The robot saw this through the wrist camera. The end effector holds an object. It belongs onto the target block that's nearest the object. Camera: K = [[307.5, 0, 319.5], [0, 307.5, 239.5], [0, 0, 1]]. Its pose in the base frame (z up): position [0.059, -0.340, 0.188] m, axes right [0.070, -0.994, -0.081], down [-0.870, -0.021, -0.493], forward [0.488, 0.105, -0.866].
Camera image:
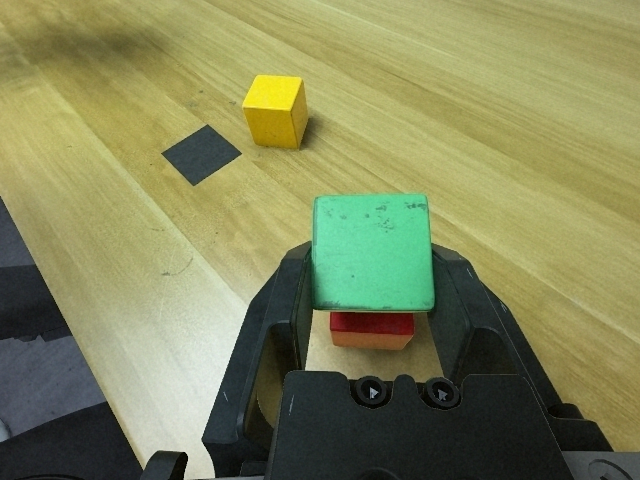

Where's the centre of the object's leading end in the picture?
[365, 267]

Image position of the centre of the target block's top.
[371, 291]

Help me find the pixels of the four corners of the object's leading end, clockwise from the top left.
[322, 226], [407, 225], [412, 312], [321, 311]

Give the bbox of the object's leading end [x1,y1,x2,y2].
[321, 225, 412, 312]

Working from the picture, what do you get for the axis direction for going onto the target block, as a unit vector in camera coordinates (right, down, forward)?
[0.08, 0.49, 0.87]

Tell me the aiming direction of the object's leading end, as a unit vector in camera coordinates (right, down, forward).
[0.10, 0.24, 0.97]

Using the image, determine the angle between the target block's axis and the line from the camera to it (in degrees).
20

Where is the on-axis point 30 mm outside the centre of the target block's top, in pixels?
[375, 266]

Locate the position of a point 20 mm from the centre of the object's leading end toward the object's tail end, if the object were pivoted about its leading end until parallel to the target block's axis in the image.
[367, 247]

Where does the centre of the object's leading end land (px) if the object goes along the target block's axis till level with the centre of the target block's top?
[363, 281]

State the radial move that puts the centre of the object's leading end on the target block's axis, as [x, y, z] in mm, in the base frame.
[-5.3, -3.8, 0.0]

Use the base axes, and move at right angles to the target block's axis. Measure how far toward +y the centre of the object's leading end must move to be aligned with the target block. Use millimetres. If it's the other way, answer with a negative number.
-3.8

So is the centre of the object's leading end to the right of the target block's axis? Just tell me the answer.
No

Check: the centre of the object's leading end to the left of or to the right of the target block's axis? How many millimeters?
4.5 mm left

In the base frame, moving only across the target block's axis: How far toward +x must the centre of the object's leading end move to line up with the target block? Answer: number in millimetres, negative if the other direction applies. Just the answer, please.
-5.3

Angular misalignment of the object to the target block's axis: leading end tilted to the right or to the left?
Left

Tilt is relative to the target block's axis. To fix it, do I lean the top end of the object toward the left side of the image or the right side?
Left side

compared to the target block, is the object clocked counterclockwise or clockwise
counterclockwise

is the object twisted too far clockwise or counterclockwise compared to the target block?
counterclockwise

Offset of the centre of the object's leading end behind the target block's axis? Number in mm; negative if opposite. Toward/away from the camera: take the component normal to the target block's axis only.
4.8

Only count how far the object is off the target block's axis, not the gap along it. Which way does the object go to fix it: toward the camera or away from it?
Toward the camera, 4.8 mm.

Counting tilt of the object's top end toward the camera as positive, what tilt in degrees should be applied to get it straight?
-15°

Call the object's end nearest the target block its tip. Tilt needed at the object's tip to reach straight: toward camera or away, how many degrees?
Toward, 15°

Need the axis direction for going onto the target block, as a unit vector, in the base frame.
[0.00, 0.00, -1.00]
